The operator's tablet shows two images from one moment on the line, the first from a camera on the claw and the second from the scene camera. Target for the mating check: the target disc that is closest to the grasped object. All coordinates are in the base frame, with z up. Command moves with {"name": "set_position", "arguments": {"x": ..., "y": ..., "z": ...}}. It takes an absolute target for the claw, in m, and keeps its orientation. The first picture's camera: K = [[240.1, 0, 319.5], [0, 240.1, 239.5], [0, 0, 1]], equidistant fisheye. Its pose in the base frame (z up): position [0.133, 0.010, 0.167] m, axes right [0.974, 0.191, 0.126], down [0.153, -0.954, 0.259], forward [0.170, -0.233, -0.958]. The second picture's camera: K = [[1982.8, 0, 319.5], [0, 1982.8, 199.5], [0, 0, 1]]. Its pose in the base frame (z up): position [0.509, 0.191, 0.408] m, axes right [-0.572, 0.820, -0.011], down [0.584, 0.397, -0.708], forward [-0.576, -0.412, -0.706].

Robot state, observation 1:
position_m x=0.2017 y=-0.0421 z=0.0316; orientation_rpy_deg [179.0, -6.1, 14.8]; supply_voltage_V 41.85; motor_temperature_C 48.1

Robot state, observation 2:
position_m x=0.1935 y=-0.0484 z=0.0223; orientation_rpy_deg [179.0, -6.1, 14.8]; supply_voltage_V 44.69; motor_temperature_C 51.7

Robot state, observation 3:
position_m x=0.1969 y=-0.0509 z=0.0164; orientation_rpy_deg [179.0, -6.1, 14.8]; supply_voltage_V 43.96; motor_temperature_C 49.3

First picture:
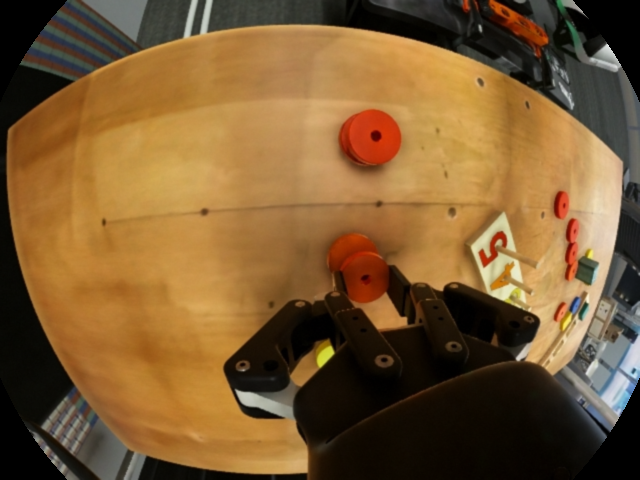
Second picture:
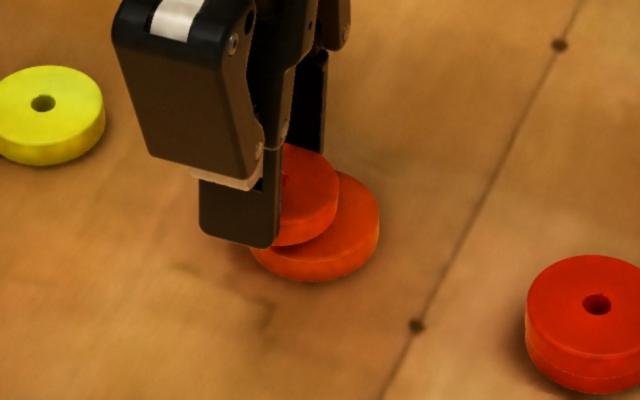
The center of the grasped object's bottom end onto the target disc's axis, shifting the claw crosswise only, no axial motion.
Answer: {"name": "set_position", "arguments": {"x": 0.1892, "y": -0.0427, "z": 0.0164}}
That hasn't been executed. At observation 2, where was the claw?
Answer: x=0.1935 y=-0.0484 z=0.0223
